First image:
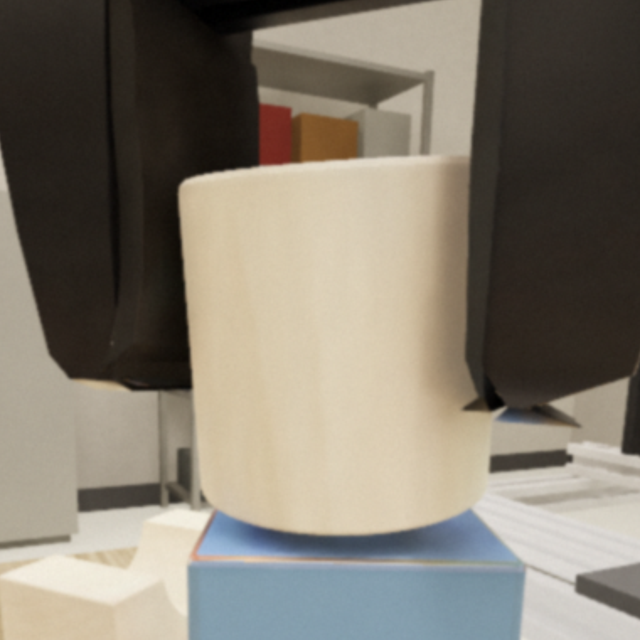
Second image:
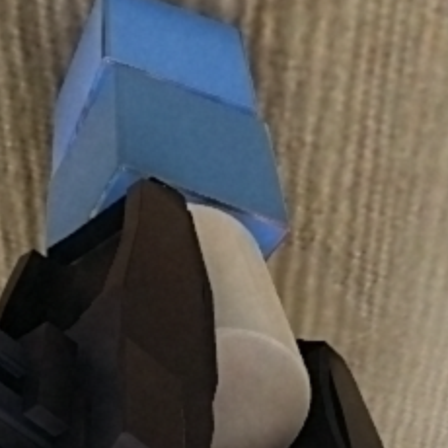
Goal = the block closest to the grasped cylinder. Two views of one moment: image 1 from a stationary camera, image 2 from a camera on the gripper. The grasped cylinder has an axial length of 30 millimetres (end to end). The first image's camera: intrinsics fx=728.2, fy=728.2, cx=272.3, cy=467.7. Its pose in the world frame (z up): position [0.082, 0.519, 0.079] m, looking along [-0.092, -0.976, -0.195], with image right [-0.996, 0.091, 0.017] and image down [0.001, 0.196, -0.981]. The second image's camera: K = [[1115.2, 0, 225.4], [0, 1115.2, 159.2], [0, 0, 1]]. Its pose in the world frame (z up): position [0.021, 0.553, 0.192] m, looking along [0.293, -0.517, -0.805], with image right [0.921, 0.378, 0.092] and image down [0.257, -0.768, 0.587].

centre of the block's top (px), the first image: [346, 516]
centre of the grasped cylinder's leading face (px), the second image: [170, 281]

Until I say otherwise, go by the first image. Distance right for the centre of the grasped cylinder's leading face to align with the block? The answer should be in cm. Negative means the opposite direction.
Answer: 0.06
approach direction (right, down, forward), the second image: [-0.09, -0.59, 0.80]
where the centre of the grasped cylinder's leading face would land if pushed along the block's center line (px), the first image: [340, 517]

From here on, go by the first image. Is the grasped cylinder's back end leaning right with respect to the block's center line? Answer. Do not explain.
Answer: no

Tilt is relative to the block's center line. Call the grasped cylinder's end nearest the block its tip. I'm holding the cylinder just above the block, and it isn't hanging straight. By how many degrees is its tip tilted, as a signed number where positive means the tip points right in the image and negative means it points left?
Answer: 3°
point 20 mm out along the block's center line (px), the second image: [171, 356]
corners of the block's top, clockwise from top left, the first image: [219, 483], [457, 488], [534, 565], [185, 557]
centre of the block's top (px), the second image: [165, 263]
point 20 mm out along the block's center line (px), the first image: [353, 324]
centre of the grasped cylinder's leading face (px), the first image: [341, 480]

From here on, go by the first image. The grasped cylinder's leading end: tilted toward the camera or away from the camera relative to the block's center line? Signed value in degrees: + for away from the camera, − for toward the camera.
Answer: 8

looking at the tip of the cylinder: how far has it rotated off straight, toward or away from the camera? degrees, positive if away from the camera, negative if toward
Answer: +8°
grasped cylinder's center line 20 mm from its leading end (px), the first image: [339, 283]
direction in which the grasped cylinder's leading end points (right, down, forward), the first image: [0.04, 0.95, 0.32]
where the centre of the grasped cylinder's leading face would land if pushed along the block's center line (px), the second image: [169, 264]
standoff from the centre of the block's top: 0.40 cm

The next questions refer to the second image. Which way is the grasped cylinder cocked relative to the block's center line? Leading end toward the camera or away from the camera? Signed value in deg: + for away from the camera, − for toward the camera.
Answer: 5

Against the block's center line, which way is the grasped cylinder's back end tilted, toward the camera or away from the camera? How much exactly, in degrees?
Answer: toward, 5 deg
